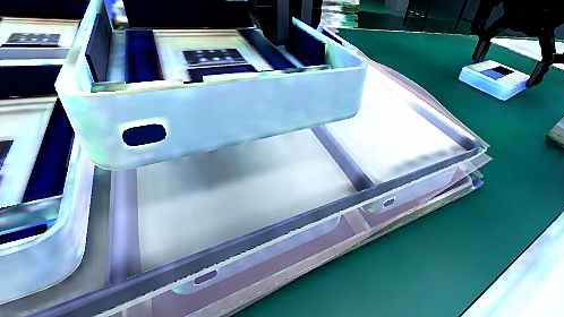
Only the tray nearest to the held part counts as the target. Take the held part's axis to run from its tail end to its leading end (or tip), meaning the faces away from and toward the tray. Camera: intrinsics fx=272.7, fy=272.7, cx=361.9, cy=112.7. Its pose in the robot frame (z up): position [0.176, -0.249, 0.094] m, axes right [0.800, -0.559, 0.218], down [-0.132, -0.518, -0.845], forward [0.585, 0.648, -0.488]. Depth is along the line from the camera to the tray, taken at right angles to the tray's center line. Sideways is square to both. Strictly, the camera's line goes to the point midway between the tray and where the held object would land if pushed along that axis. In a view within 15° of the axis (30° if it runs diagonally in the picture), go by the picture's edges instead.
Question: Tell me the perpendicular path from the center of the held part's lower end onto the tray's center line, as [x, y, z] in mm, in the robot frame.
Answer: [7.2, 7.4, 0.0]

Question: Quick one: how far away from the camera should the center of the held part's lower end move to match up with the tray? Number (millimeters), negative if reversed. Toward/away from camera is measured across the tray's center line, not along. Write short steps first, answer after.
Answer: Leading end at (218, 68), tray at (234, 127)
Gap along the axis ≈ 34.3 mm
Pushed straight in, it lands at (221, 138)
Its miss has a component of 10.8 px nearer to the camera
Scale that way ≈ 1.25 px/mm
Offset = 10.8 / 1.25 = 8.6 mm
So: 8.6

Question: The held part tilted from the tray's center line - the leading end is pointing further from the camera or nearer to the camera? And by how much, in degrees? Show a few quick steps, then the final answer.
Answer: If it were straight, the held part would be seen about 66° from end-on
It's seen about 68° from end-on
Its tail end leans 68 - 66 = 2° further from the camera, so its leading end points nearer to the camera
So: nearer, 2°

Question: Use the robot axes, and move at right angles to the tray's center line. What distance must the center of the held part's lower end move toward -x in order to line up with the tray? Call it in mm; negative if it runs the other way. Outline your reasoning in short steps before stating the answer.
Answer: Move to the right ≈ 5.6 mm, along [0.98, -0.20, 0.00]
Move further from the camera ≈ 8.7 mm, along [0.20, 0.98, 0.00]
x: 5.6 × 0.98 + 8.7 × 0.2 = 7.2 mm
So: -7.2

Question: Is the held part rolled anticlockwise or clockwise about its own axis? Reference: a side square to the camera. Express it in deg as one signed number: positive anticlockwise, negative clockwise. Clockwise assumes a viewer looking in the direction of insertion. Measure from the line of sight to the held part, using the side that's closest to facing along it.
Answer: 9

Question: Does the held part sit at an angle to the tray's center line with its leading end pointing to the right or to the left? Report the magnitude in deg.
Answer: right, 3°

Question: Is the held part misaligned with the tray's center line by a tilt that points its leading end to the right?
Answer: yes

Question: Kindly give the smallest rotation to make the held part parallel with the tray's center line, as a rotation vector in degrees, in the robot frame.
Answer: [3, 3, 0]

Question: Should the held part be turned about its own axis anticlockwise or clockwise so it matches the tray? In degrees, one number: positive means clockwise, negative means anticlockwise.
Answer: 1

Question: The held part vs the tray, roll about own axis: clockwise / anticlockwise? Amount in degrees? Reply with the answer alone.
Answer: anticlockwise, 1°

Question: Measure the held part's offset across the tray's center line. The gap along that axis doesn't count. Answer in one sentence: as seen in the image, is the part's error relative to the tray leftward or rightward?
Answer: Its error is leftward.

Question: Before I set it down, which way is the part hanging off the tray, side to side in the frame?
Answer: Left

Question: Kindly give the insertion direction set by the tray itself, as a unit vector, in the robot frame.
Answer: [0.00, 0.00, -1.00]

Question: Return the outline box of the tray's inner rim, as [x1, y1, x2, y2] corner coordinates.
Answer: [124, 72, 371, 279]

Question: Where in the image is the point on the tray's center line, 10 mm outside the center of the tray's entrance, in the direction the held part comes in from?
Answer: (234, 109)

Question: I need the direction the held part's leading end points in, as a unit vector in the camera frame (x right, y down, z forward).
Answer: [-0.15, 0.86, 0.49]

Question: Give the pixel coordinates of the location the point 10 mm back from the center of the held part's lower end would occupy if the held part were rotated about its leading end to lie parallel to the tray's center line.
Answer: (217, 44)
